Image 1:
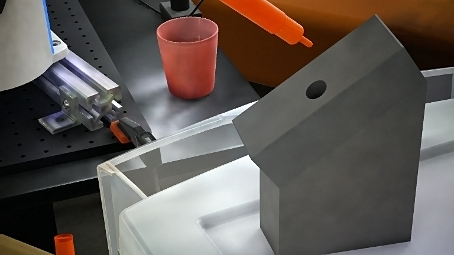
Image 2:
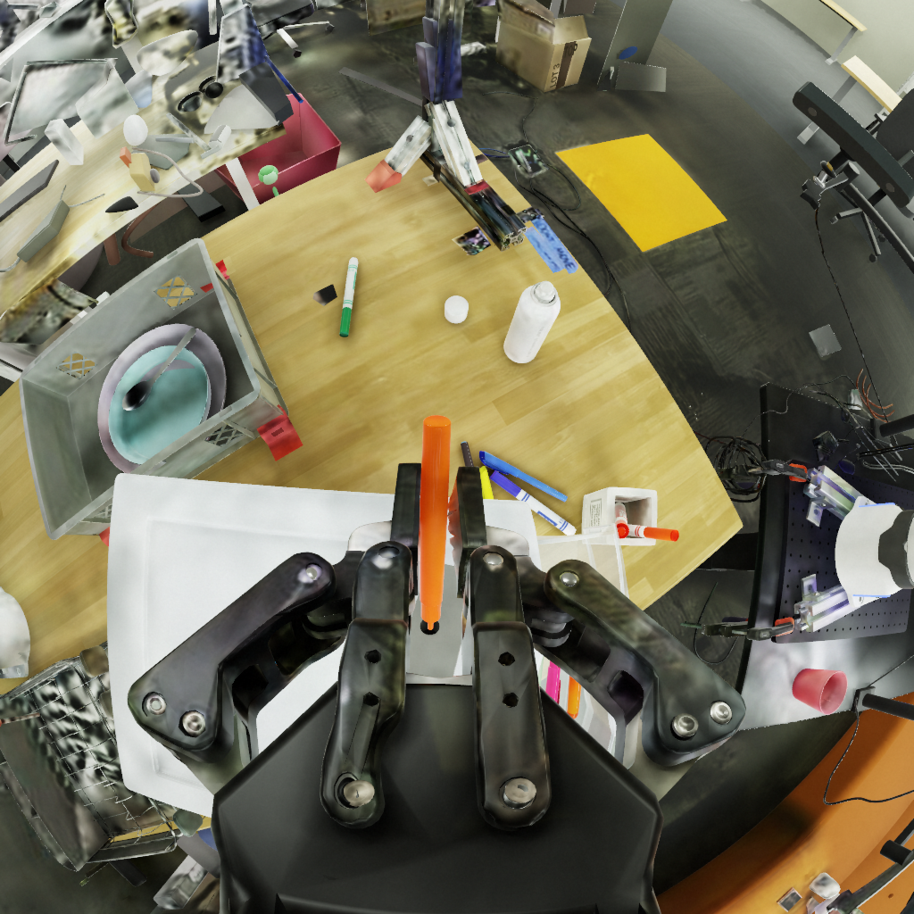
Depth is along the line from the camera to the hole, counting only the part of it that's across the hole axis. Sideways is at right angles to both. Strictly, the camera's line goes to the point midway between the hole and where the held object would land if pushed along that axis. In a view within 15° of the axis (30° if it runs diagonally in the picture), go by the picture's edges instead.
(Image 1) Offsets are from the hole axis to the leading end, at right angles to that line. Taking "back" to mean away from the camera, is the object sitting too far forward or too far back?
too far back
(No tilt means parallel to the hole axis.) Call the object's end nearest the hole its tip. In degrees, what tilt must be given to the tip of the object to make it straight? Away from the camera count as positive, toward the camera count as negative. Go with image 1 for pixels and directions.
-3°
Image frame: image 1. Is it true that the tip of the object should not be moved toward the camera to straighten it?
No
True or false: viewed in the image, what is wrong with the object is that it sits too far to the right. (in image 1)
True
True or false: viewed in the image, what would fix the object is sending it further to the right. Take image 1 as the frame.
False
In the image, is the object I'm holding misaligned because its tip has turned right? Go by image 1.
Yes
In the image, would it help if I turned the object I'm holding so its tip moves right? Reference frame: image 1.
No
